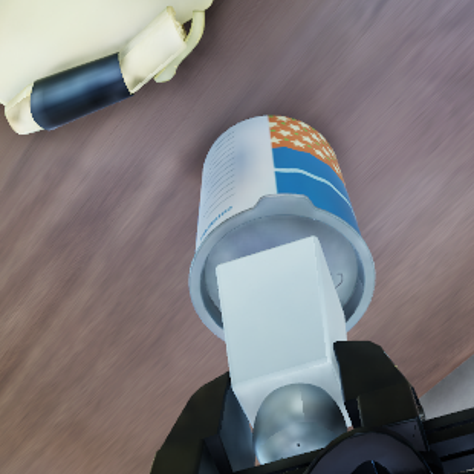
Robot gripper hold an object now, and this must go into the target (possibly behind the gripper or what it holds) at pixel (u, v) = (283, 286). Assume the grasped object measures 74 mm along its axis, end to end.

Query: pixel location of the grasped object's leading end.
(282, 291)
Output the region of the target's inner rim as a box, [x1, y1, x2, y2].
[201, 215, 364, 348]
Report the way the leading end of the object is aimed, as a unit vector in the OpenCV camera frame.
[-0.10, -0.62, 0.78]
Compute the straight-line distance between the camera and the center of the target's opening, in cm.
24.6 cm
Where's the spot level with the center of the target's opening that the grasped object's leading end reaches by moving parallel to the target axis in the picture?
(280, 273)
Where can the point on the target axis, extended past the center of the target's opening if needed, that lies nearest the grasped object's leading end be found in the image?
(284, 304)
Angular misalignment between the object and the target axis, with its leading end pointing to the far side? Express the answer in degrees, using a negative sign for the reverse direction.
-0.1
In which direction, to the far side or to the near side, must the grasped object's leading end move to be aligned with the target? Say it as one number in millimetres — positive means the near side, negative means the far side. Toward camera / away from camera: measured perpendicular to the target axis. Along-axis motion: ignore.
-5.9
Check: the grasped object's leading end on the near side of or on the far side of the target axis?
Near side
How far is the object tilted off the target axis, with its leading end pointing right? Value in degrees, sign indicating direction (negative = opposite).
-1.2
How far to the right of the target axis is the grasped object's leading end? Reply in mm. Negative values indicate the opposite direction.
-0.5
